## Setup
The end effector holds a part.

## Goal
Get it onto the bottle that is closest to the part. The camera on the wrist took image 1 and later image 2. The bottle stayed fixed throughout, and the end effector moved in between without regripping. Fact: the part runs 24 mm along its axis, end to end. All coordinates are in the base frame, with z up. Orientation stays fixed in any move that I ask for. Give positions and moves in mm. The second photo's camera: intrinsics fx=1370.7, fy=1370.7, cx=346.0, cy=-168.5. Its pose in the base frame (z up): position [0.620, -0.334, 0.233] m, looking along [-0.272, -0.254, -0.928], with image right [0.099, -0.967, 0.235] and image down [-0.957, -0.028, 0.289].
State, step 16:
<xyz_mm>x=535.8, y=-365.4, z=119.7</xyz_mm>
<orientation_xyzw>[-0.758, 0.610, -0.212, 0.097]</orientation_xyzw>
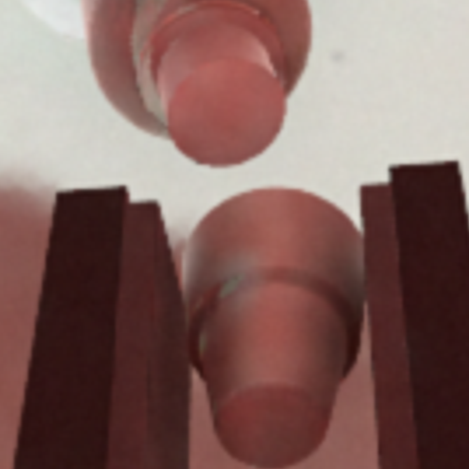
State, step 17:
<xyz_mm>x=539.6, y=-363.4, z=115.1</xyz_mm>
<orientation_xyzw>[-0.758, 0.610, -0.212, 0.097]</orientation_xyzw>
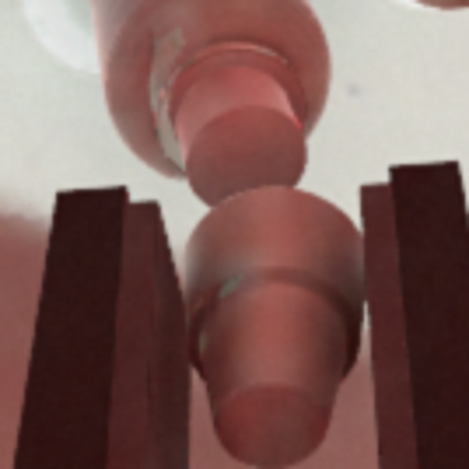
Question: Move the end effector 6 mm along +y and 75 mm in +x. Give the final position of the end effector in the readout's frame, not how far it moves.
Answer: x=614.6, y=-357.4, z=115.1
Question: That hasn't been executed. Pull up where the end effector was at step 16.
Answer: x=535.8, y=-365.4, z=119.7
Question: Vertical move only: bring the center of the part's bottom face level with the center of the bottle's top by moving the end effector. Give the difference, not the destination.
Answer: x=0.0, y=0.0, z=-16.3
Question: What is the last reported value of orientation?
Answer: [-0.758, 0.610, -0.212, 0.097]
